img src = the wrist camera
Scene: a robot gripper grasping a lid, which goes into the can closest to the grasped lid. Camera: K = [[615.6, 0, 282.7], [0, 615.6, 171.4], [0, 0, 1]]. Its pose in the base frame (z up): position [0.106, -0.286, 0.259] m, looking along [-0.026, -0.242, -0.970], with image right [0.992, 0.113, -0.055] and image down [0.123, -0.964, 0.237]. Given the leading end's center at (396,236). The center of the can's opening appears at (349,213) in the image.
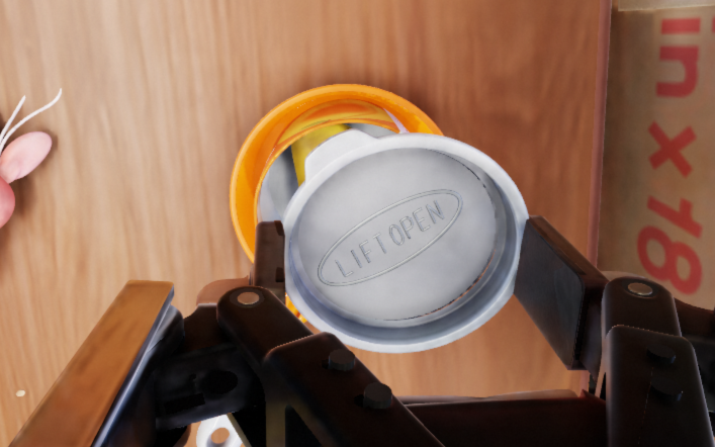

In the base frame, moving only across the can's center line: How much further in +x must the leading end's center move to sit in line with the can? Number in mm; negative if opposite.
-11
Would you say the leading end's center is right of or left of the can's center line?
Right
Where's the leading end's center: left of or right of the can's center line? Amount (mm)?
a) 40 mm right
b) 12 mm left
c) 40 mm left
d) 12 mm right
d
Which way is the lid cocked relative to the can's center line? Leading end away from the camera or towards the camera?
Towards
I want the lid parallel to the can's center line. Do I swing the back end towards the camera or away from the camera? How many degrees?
Towards, 11°
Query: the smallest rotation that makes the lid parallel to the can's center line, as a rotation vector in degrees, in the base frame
[-9, -5, 0]
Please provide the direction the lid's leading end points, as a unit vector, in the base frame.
[-0.09, 0.16, -0.98]
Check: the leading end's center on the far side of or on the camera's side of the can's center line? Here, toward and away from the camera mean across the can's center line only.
Camera's side
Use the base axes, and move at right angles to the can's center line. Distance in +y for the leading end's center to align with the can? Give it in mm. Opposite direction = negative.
-6
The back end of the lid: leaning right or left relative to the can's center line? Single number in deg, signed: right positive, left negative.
1
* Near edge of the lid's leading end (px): (372,137)
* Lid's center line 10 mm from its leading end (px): (403,255)
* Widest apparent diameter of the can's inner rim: 186 px
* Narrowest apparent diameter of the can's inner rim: 175 px
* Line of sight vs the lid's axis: 32°
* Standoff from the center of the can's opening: 35 mm
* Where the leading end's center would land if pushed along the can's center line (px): (383,200)
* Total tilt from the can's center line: 11°
